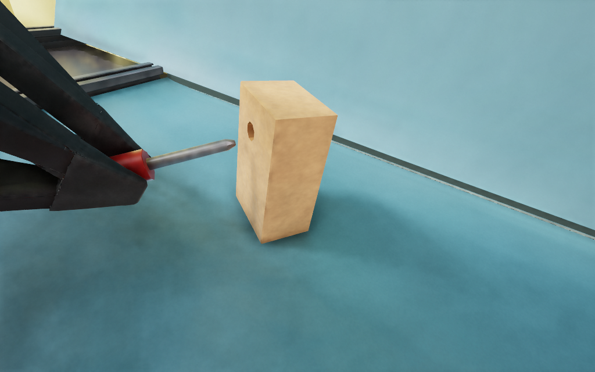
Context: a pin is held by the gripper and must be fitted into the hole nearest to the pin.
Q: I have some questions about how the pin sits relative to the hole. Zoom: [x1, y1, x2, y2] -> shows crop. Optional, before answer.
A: [160, 100, 260, 200]
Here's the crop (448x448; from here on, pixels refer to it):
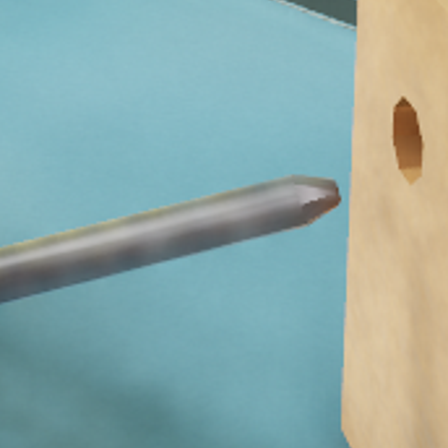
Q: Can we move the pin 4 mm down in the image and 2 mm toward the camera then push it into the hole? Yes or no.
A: No. That move goes the wrong way. Tilt the pin's back end 8° up in the image and 15° toward the camera, pivoting on its leading end. Move the pin 4 mm up in the image and 2 mm toward the camera. Then guide it straight in.
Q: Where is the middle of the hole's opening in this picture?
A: (407, 141)
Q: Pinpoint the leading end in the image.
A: (338, 190)
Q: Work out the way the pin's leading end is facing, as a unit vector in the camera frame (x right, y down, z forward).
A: [0.94, -0.28, 0.18]
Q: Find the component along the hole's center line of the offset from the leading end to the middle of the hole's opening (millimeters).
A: 7 mm
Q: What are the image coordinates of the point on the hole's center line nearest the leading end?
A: (339, 147)
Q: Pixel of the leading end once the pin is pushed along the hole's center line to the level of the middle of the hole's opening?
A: (405, 183)
